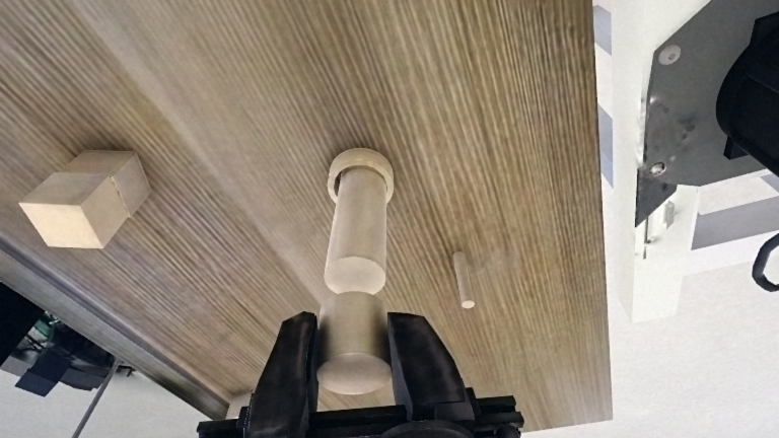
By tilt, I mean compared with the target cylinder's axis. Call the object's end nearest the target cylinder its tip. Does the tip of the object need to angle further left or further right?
Further right
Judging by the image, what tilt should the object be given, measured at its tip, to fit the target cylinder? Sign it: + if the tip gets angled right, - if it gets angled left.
4°
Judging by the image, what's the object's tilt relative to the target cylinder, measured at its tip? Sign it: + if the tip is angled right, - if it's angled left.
-4°
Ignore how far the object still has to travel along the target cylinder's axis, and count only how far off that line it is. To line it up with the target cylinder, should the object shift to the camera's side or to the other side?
the camera's side
